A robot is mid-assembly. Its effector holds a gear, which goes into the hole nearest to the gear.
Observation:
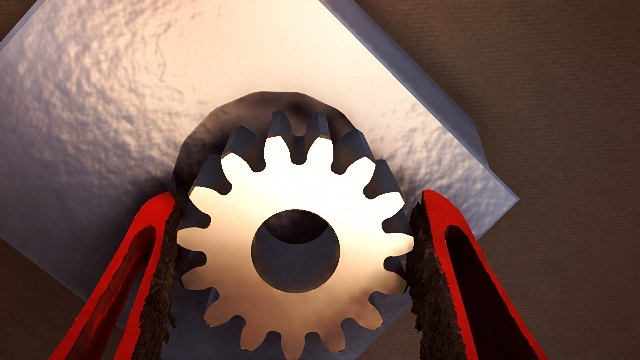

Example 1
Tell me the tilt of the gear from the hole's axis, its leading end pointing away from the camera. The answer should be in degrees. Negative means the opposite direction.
+2
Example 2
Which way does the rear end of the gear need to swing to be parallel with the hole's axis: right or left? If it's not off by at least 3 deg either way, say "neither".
right
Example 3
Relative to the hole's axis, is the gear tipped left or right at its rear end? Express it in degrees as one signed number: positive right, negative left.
-5
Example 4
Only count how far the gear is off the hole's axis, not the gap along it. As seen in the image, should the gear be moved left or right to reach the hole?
Left
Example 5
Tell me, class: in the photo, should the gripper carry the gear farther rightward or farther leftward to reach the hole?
It should carry it farther leftward.
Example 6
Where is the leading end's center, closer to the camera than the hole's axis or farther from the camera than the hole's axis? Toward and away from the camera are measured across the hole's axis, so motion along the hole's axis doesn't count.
farther
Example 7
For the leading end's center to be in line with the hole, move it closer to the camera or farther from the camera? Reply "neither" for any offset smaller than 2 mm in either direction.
closer
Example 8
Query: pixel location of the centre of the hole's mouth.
[276, 194]
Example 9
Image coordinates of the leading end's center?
[296, 209]
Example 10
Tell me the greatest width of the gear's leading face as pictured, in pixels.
202 px
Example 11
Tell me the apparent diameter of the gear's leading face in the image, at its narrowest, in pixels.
193 px
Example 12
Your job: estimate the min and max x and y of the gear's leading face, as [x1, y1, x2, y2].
[195, 110, 396, 303]
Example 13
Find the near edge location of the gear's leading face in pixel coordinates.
[273, 111]
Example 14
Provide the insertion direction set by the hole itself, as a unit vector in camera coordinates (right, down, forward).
[-0.12, -0.27, 0.96]
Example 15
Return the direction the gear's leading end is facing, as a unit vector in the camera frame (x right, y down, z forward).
[-0.03, -0.25, 0.97]
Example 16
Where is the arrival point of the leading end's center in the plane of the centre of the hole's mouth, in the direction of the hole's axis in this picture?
[294, 203]
